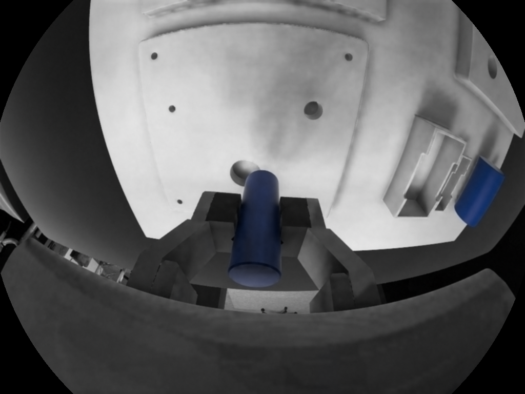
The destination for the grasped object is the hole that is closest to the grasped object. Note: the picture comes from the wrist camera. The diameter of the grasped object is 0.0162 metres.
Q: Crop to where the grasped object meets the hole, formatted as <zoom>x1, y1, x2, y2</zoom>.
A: <zoom>160, 140, 360, 340</zoom>
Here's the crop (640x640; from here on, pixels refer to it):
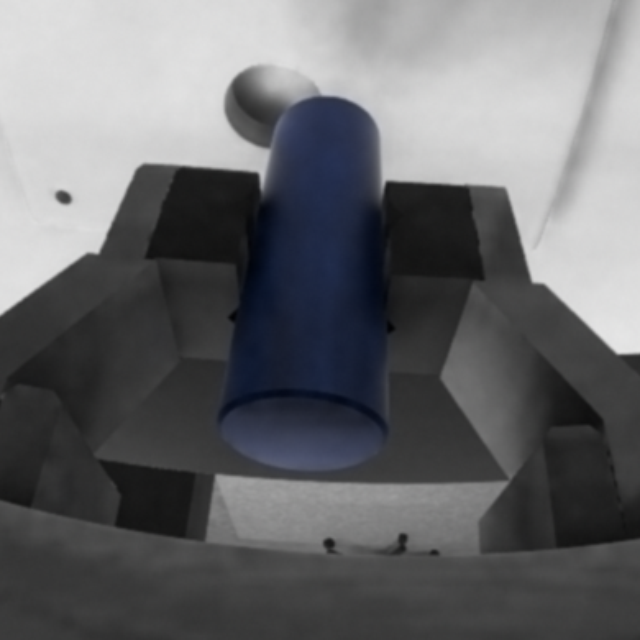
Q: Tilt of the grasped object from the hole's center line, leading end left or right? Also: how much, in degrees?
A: 1 degree right
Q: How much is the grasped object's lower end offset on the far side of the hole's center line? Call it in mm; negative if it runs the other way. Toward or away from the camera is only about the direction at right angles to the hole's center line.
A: -3.6
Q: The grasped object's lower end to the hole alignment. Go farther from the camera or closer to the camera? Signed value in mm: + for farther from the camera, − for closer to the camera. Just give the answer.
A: 3.6
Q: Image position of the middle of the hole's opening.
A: (273, 108)
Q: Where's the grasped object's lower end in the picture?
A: (327, 140)
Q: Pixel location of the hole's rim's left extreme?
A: (224, 101)
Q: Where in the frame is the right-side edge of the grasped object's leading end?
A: (379, 148)
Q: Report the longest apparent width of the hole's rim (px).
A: 100
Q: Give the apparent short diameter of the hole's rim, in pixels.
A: 84
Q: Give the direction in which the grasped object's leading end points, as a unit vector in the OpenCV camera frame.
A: [0.05, -0.62, 0.78]
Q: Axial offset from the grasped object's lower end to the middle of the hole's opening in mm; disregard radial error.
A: 12.8 mm
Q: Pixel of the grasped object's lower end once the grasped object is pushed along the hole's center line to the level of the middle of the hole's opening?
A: (329, 98)
